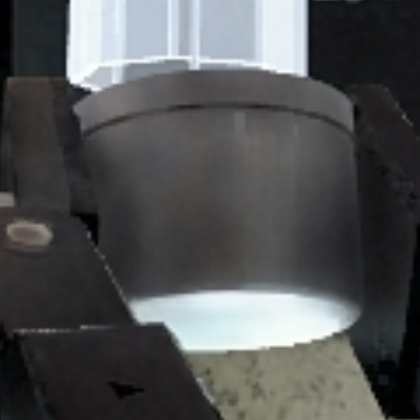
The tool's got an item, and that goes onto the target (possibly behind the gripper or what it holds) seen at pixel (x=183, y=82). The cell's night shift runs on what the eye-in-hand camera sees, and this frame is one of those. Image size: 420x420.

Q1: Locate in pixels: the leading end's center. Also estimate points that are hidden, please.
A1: (205, 117)
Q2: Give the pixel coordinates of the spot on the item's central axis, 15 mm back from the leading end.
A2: (213, 247)
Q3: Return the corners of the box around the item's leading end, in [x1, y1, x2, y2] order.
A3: [63, 62, 351, 164]
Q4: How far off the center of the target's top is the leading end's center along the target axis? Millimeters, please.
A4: 3.9 mm
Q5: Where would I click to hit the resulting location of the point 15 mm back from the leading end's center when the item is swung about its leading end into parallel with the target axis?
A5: (204, 252)
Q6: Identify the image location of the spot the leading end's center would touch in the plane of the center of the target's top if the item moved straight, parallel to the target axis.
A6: (205, 83)
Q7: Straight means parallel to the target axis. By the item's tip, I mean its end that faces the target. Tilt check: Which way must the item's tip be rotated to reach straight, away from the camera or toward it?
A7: The tip must be rotated 11° toward the camera.
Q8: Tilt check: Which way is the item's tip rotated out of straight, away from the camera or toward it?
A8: The tip is rotated 11° away from the camera.
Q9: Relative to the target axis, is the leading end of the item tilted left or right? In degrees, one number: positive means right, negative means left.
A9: -4
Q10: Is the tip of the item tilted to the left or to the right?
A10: The tip is tilted to the left.
